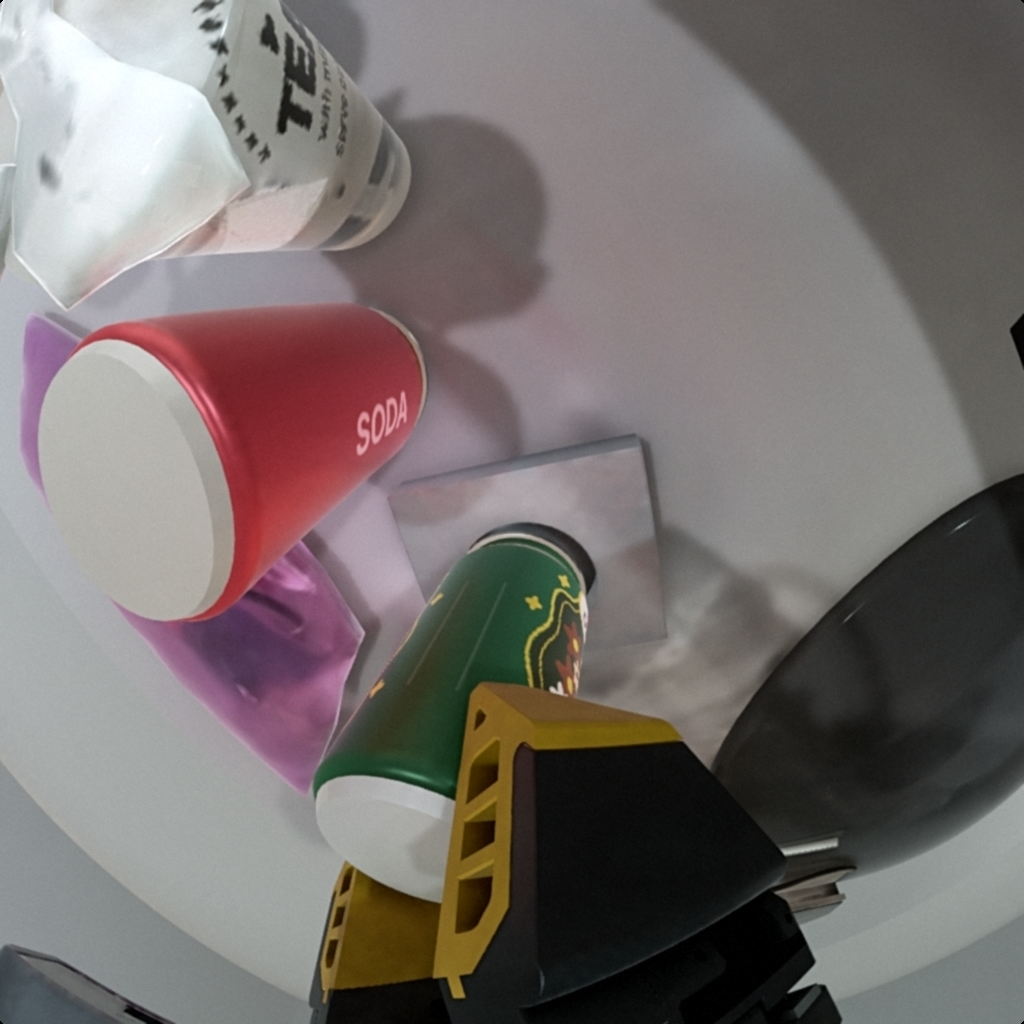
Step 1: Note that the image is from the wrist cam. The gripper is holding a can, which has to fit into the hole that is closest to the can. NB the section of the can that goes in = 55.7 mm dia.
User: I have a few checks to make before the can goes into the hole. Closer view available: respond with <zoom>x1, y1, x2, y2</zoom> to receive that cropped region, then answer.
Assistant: <zoom>170, 424, 770, 1024</zoom>
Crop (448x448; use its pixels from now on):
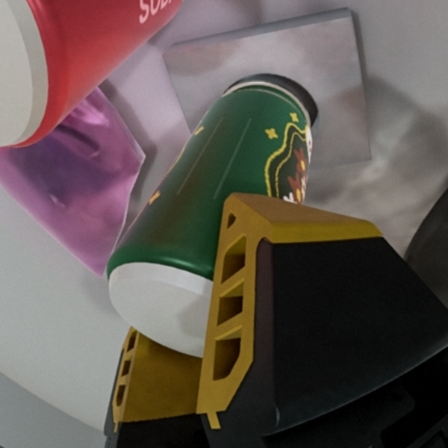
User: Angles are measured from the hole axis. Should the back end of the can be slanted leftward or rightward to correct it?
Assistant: It should be slanted rightward.
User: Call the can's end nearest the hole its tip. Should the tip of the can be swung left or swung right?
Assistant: It should be swung left.
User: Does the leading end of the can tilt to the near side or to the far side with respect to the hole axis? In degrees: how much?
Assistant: 1° to the far side
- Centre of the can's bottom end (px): (262,124)
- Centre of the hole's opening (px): (267,120)
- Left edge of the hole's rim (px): (216,110)
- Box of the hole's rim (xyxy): [217, 73, 319, 161]
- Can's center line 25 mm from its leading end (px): (252,149)
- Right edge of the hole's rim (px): (318,129)
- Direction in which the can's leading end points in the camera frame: [0.21, -0.37, 0.91]
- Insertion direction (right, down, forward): [0.12, -0.39, 0.91]
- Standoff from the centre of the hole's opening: 3.9 mm
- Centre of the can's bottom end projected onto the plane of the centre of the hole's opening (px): (262,120)
